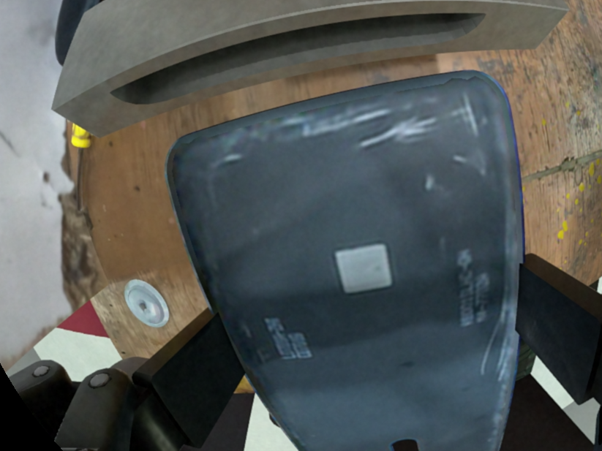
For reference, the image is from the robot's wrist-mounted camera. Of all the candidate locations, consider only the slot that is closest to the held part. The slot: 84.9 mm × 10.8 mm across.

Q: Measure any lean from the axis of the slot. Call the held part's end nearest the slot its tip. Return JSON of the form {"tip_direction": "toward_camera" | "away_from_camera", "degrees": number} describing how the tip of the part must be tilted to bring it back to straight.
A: {"tip_direction": "away_from_camera", "degrees": 21}
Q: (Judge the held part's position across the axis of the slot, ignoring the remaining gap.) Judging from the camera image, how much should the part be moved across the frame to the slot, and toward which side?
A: 2.3 mm toward the left
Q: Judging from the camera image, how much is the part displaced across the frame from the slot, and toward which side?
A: 2.3 mm toward the right
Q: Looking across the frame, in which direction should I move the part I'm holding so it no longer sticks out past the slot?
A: To the left.
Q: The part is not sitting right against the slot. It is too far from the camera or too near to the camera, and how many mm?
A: Too far from the camera, by 5.1 mm.
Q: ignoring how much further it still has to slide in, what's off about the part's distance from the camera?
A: it's too far
